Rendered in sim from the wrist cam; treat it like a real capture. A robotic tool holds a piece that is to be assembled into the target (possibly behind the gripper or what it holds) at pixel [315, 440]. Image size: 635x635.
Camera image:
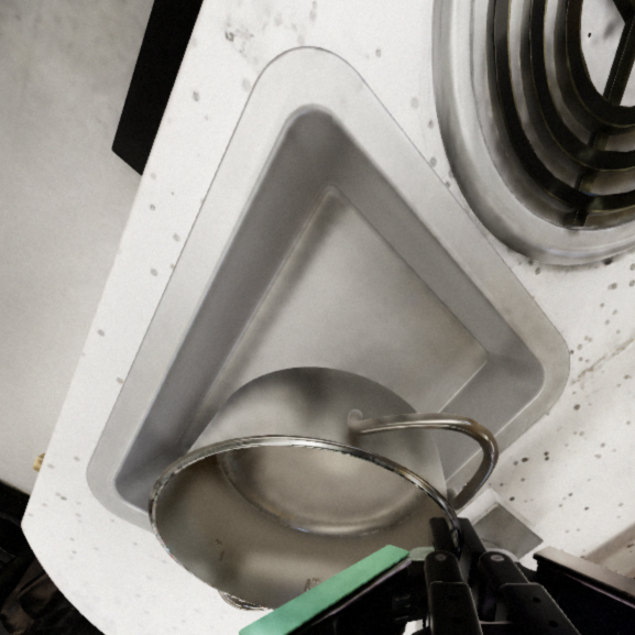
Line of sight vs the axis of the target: 24.3°

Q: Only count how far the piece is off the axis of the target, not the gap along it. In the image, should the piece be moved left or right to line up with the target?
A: Left

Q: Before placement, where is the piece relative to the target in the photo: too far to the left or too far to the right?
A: It's too far to the right.
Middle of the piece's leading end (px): [331, 462]

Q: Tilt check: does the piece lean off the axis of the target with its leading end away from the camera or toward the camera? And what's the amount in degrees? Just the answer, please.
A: 16.0° toward

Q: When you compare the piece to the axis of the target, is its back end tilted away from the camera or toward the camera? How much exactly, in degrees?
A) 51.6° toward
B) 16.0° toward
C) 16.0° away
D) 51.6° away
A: C
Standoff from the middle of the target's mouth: 18 mm

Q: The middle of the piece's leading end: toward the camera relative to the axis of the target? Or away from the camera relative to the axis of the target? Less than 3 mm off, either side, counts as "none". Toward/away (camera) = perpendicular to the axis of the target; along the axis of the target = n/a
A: none

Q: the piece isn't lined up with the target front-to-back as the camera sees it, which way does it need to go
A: forward, toward the camera
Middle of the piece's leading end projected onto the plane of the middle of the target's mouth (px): [333, 448]
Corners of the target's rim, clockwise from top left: [309, 83], [555, 379], [317, 601], [105, 493]
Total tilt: 16.2°
